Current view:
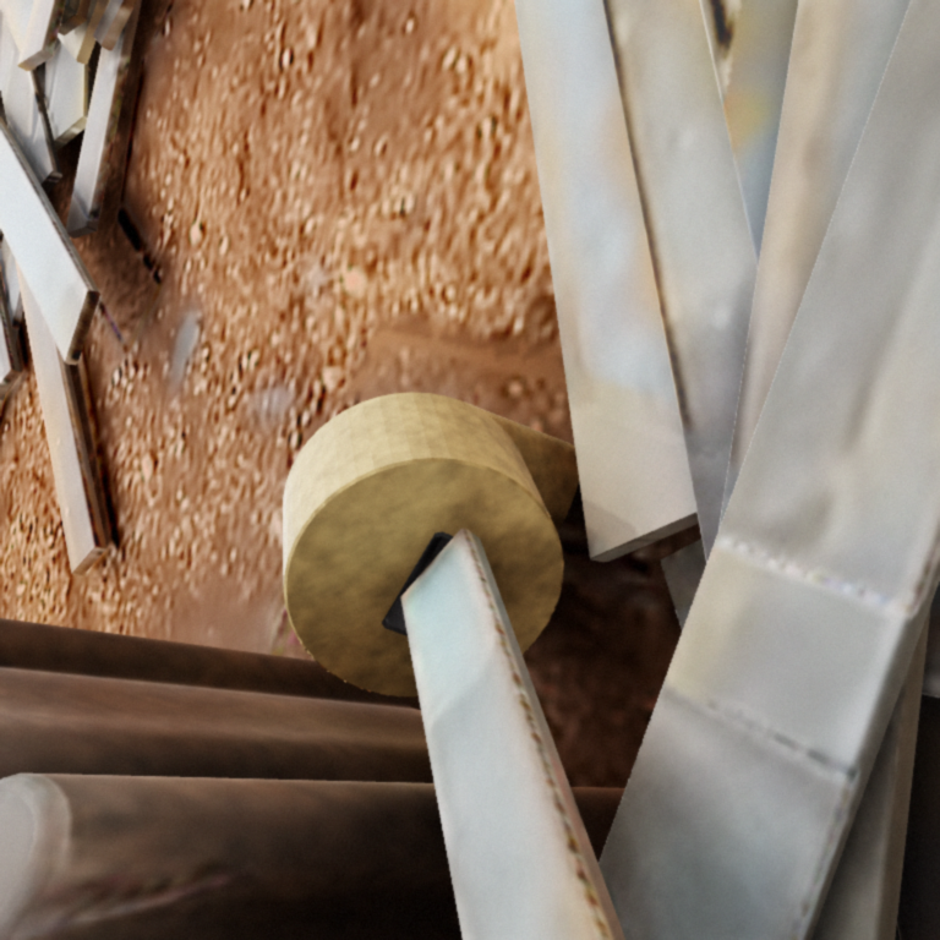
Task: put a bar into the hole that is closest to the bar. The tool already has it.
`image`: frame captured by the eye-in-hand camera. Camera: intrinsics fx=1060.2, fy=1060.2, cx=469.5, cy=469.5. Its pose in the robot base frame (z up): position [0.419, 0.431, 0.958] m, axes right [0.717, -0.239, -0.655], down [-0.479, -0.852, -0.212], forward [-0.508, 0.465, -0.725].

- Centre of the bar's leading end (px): [440, 569]
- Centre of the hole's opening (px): [426, 586]
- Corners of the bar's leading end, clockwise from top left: [463, 526], [482, 540], [418, 612], [398, 599]
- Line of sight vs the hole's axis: 34°
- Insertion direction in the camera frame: [-0.16, -0.45, 0.88]
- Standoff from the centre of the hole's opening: 4.3 mm
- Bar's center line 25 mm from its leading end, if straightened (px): [459, 645]
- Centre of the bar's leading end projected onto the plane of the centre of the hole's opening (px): [437, 558]
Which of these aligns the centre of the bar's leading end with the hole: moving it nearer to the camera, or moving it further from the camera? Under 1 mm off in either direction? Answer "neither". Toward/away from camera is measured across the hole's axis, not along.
Further
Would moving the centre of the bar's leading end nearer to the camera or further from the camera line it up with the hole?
Further
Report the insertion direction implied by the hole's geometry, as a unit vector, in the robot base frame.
[-0.35, 0.83, -0.44]
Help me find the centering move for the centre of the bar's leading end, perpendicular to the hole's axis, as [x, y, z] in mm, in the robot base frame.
[-5.6, -3.2, -1.6]
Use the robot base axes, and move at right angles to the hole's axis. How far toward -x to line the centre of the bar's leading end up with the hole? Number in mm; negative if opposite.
5.6
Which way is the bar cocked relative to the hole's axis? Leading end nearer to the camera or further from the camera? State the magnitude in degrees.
Further, 5°
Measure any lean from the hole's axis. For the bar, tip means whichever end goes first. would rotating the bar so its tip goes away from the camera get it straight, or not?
no
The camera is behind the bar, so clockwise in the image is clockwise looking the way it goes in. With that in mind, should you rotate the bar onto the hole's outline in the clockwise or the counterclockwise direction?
Rotate it in the counterclockwise direction.
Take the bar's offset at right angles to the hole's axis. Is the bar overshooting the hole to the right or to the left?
right
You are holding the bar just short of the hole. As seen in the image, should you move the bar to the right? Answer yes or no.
No
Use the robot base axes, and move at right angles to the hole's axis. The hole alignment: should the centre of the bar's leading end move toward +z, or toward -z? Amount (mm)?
-z, 1.6 mm
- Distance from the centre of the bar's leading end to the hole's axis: 6.7 mm
